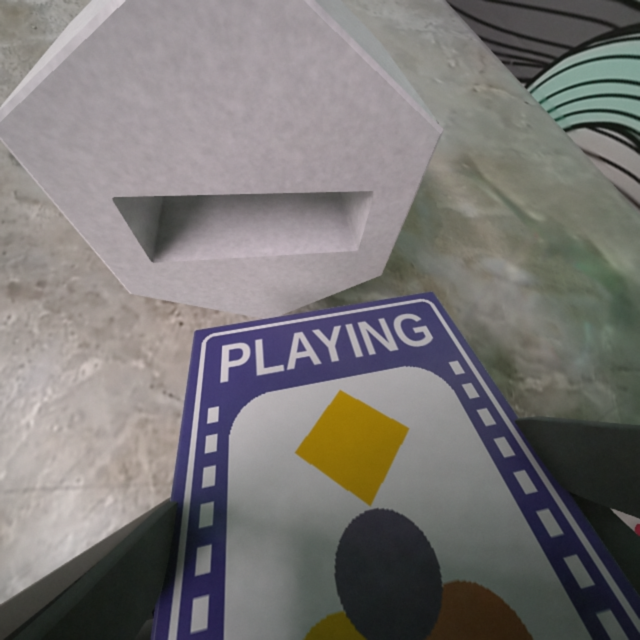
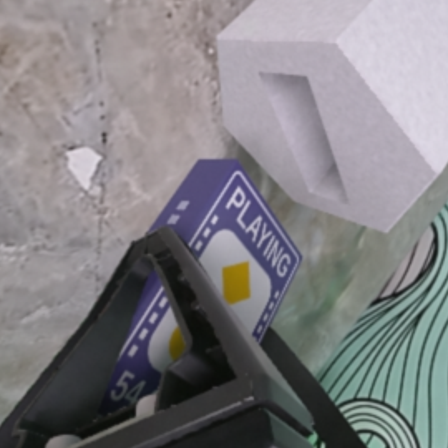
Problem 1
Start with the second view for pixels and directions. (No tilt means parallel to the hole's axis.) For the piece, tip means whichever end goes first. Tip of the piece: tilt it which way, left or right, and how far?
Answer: 9° to the right

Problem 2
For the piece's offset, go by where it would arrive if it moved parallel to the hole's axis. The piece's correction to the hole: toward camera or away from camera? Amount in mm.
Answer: Toward camera, 19.0 mm.

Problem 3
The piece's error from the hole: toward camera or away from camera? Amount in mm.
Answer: Away from camera, 19.0 mm.

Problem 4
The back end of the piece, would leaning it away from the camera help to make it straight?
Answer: Yes

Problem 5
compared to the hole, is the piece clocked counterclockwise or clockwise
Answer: counterclockwise
